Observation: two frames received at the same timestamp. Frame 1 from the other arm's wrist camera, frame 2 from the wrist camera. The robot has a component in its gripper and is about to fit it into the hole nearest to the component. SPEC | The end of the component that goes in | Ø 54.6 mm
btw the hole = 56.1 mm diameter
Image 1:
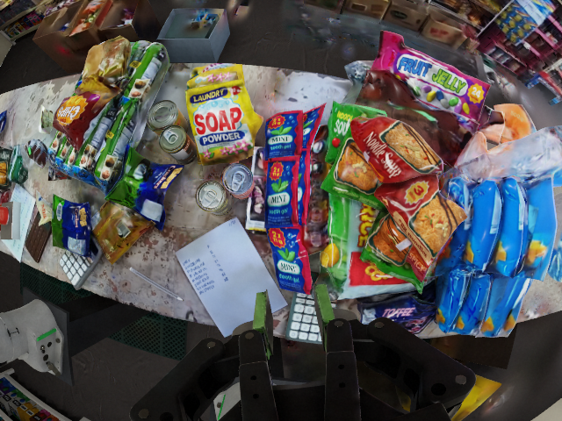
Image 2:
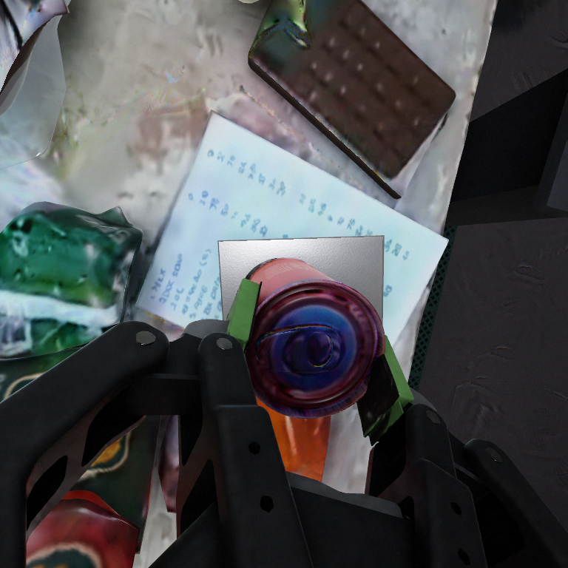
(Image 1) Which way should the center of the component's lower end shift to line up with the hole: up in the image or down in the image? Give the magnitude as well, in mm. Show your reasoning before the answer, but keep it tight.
Leading end at (5, 215), hole at (6, 215)
Gap along the axis ≈ 5.6 mm
Pushed straight in, it lands at (6, 216)
Its miss has a component of 0.9 px down in the image
Scale that way ≈ 0.34 px/mm
Offset = 0.9 / 0.34 = 2.6 mm
Answer: 2.6 mm up
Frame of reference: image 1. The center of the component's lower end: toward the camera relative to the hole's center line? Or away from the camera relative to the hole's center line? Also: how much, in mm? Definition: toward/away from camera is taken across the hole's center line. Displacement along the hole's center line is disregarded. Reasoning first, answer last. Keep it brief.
Image 1: leading end at (5, 215), hole at (6, 215)
Image 2: leading end at (286, 299), hole at (281, 299)
Let g be the gap along the axis, d the offset away from image 1's camera, and s the offset downward in image 1
s ≈ 2.6 mm
In image 1 it looks 4.0 mm out along the axis: 0.87 g + 0.5 d = 4.0
In image 2 it looks 1.1 mm out along the axis: 0.22 g + 0.84 d + 0.5 s = 1.1
Solving: g = 5.6 mm, d = -1.7 mm
Answer: 1.7 mm toward
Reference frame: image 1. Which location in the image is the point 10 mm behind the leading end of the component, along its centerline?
(3, 215)
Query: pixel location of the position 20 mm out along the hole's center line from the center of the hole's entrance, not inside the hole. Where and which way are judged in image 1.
(1, 214)
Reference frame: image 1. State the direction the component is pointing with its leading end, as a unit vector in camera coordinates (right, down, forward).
[-0.01, 0.10, 0.99]
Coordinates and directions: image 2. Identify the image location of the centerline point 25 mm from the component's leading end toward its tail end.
(291, 308)
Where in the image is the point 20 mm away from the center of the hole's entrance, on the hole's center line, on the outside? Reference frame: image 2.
(284, 306)
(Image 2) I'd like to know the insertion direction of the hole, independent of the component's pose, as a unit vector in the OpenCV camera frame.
[-0.10, -0.14, 0.98]
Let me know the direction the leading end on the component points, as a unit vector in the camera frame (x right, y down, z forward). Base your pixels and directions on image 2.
[-0.12, -0.17, 0.98]
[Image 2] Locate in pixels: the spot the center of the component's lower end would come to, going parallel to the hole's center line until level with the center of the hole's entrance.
(285, 297)
